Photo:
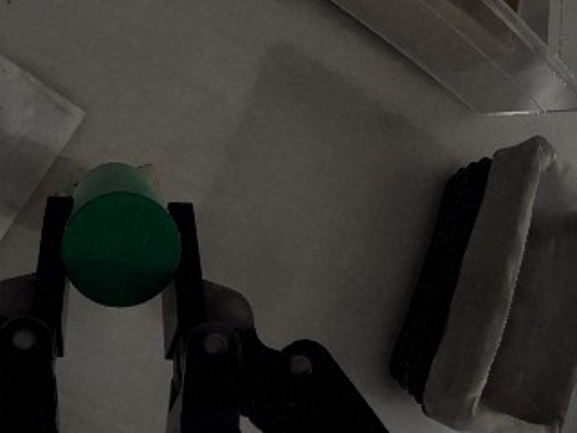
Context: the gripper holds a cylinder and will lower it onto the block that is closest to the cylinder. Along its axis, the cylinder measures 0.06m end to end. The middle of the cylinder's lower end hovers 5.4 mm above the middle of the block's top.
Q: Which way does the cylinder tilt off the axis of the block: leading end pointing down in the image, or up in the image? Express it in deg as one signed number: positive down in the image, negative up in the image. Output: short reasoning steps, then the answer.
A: Leading end at (113, 203)
50 mm back along its center line: (120, 244)
If it were straight, that would be at (155, 202)
The difference has a component of 42.0 px down in the image
At about 3.92 px/mm, that's 42.0 / 3.92 = 10.7 mm
Its tail end leans asin(10.7 / 50) = 12° that way, so its leading end points up in the image
Answer: -12
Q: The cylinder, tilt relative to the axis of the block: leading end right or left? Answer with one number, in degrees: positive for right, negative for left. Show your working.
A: Leading end at (113, 203)
50 mm back along its center line: (120, 244)
If it were straight, that would be at (155, 202)
The difference has a component of 33.2 px left
At about 3.82 px/mm, that's 33.2 / 3.82 = 8.7 mm
Its tail end leans asin(8.7 / 50) = 10° that way, so its leading end points right
Answer: 10
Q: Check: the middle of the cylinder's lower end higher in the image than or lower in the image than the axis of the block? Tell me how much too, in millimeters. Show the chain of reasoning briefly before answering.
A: Leading end at (113, 203), block at (125, 213)
Gap along the axis ≈ 5.4 mm
Pushed straight on, it lands at (110, 203)
Its miss has a component of 9.6 px up in the image
Scale that way ≈ 2.78 px/mm
Offset = 9.6 / 2.78 = 3.5 mm
Answer: Higher, 3.5 mm
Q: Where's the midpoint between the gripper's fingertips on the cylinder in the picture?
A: (118, 222)
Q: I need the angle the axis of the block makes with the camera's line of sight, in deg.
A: 13°
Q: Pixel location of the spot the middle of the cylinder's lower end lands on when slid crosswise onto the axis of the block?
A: (128, 213)
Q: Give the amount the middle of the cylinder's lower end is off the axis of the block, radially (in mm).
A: 6.3 mm
